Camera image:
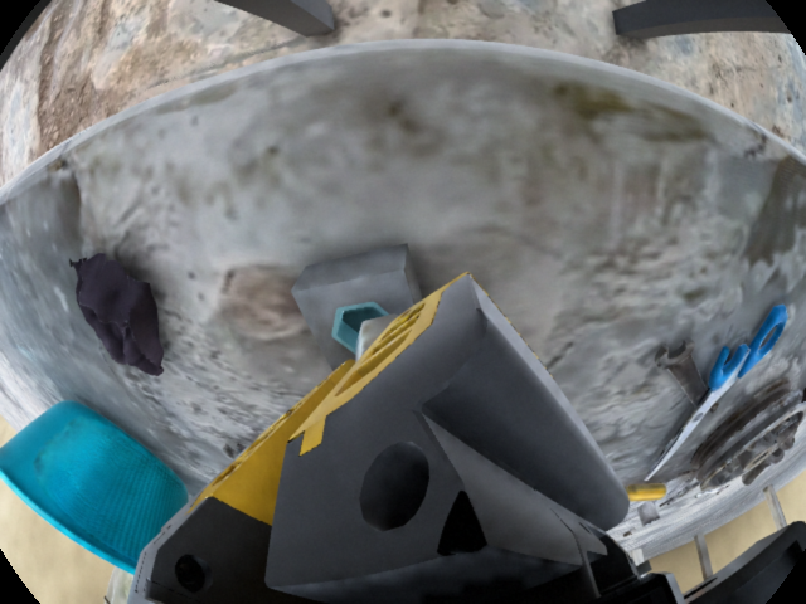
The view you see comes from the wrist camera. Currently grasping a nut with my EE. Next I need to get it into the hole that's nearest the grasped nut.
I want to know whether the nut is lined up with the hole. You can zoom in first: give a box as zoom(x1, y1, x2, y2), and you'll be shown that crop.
zoom(300, 230, 490, 420)
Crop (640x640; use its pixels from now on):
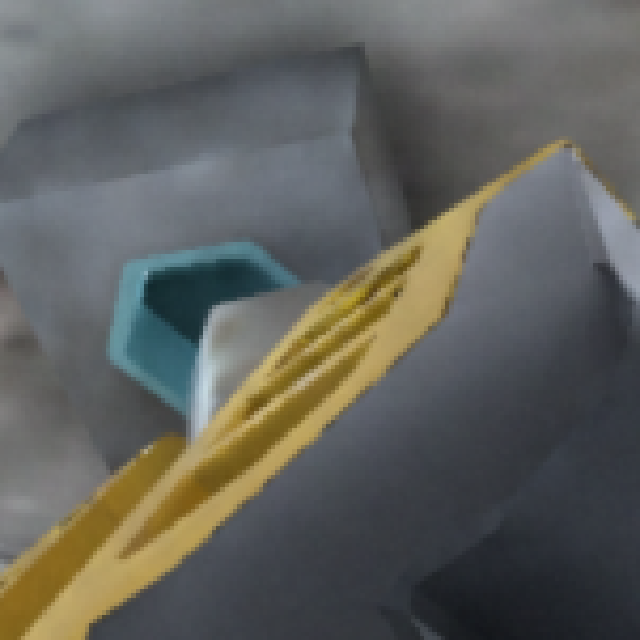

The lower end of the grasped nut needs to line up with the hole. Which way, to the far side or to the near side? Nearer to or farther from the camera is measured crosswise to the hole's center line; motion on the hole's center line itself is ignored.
Far side

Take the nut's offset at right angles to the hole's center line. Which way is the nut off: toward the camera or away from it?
Toward the camera, 3 mm.

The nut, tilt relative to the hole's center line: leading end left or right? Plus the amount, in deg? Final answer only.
Left, 9 degrees

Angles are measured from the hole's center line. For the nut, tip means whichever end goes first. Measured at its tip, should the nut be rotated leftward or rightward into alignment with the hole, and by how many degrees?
Rightward, 9°

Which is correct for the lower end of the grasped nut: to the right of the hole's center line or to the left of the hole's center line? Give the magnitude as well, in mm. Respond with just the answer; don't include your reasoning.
Right, 7 mm

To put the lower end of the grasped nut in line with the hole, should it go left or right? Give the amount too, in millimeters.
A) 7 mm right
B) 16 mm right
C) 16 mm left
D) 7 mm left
D
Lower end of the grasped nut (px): (291, 364)
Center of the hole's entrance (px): (222, 339)
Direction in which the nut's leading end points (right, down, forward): [-0.10, -0.58, 0.81]
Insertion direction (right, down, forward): [0.06, -0.57, 0.82]
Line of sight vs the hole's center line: 41 degrees
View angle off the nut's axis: 42 degrees
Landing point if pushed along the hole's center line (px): (297, 328)
